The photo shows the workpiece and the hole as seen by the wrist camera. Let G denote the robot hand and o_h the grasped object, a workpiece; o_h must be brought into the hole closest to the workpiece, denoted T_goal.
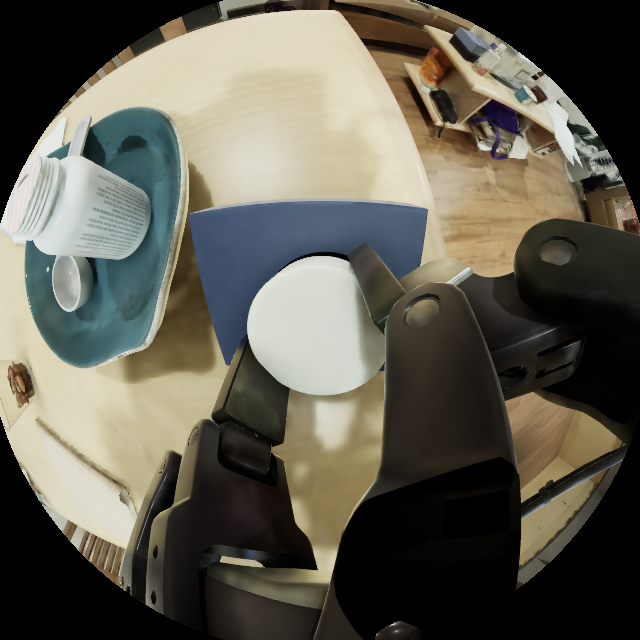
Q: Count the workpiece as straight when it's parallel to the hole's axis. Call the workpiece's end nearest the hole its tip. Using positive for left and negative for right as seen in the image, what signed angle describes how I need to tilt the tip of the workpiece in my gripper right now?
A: 4°
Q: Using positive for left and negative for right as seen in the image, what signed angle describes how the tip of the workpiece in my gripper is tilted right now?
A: -4°
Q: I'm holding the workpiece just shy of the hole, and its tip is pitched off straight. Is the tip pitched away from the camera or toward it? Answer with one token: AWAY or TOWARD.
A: AWAY
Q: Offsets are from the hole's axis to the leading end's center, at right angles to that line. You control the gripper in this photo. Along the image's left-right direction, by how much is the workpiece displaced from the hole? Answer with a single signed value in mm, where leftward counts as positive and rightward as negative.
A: +1 mm
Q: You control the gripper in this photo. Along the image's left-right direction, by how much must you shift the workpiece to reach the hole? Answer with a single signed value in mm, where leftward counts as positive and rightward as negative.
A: -1 mm
